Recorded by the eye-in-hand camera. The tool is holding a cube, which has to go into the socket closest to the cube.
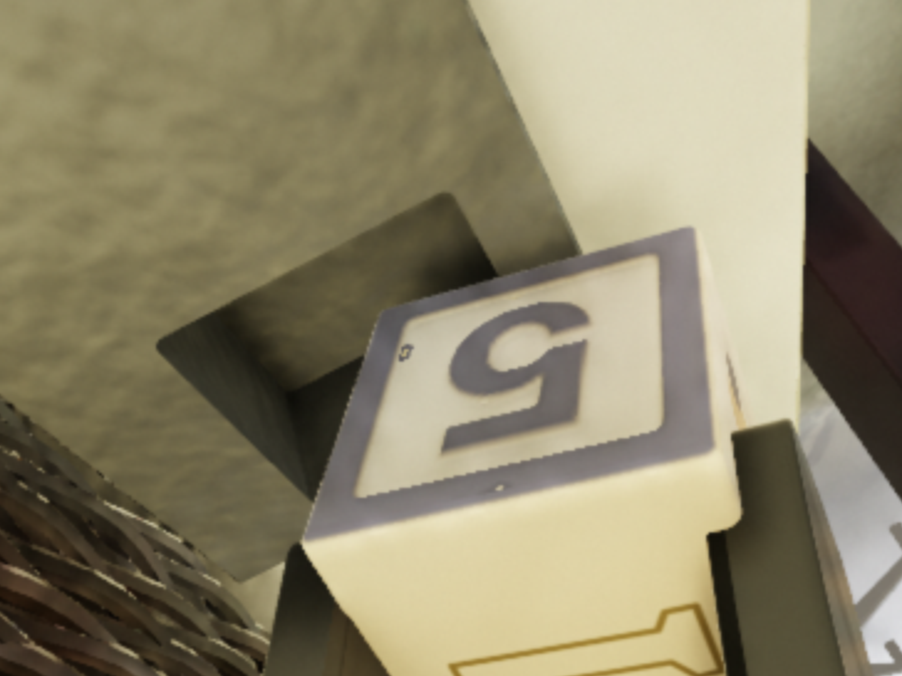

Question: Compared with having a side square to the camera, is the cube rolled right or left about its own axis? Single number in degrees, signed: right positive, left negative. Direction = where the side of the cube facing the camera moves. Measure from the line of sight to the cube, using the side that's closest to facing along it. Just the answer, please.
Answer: -20

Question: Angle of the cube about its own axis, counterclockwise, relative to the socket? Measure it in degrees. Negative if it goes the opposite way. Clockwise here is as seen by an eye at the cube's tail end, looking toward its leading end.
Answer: -2

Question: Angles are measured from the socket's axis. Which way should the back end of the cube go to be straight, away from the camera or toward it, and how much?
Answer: Away from the camera, 16 degrees.

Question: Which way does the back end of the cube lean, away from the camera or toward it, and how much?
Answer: Toward the camera, 16 degrees.

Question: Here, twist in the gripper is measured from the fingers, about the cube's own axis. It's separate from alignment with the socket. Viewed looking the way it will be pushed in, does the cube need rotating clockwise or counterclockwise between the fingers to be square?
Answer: counterclockwise

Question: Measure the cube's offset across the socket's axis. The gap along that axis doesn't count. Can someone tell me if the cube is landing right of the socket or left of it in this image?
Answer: It's landing right of it.

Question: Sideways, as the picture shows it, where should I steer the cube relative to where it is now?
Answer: Further left

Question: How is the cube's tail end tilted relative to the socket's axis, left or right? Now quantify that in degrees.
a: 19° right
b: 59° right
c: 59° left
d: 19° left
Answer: d

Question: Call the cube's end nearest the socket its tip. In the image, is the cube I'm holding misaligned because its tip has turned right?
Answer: Yes

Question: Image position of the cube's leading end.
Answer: (583, 396)

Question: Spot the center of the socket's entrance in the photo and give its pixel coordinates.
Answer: (374, 364)

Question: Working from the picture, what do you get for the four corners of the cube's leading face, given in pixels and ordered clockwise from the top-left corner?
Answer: (376, 307), (697, 218), (775, 479), (493, 538)

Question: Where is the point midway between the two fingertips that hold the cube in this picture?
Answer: (573, 546)

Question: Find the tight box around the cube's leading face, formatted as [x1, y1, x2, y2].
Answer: [376, 218, 775, 538]

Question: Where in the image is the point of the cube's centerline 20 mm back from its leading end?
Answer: (576, 545)

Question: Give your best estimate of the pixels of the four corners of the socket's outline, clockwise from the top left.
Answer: (149, 344), (449, 187), (557, 381), (314, 505)

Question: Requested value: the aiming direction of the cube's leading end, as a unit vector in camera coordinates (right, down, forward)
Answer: [0.07, -0.58, 0.81]

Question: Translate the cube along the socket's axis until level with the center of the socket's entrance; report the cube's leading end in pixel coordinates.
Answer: (539, 307)

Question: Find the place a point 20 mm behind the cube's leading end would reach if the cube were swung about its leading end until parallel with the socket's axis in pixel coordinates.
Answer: (667, 565)

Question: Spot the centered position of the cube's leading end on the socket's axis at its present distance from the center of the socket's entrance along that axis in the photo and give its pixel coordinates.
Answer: (404, 460)
